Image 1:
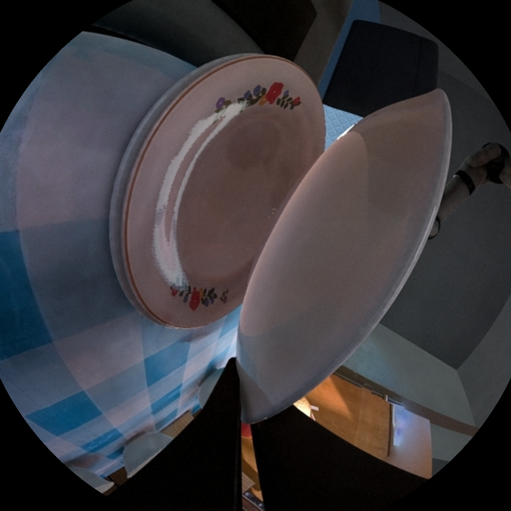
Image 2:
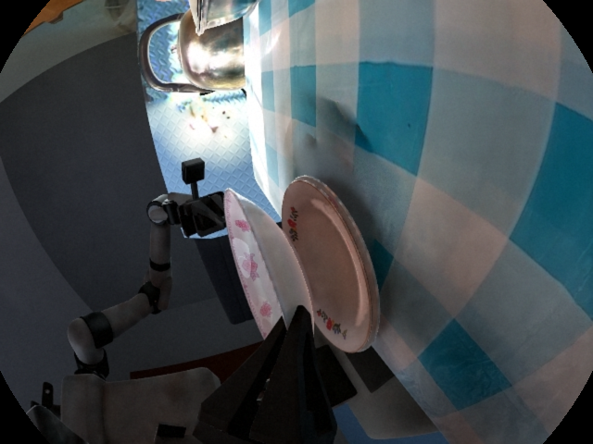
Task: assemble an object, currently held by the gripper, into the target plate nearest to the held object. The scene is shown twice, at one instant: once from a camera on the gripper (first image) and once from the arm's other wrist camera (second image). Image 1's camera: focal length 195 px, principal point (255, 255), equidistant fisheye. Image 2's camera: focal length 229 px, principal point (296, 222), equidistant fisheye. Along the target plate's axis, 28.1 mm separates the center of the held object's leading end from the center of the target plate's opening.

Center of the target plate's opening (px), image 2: (315, 268)
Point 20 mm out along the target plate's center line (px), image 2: (296, 275)
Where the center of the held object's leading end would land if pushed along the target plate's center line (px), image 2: (314, 268)
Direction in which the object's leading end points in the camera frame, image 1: [-0.75, -0.52, 0.40]
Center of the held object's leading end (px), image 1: (306, 234)
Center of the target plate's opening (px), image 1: (264, 214)
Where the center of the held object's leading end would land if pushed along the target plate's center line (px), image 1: (266, 214)
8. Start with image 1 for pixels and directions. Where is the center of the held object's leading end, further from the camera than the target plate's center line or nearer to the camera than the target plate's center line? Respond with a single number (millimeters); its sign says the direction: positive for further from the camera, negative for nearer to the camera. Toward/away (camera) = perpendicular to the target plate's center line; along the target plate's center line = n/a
1
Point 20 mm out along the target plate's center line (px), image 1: (293, 228)
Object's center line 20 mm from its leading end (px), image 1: (336, 252)
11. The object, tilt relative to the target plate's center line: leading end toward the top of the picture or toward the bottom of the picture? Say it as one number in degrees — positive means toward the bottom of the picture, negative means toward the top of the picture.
-3
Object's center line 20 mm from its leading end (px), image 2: (266, 284)
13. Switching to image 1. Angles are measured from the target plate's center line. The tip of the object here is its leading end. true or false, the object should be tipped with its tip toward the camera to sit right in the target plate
true
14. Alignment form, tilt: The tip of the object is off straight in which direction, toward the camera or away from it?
The tip is off straight by 3° away from the camera.
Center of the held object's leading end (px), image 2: (287, 277)
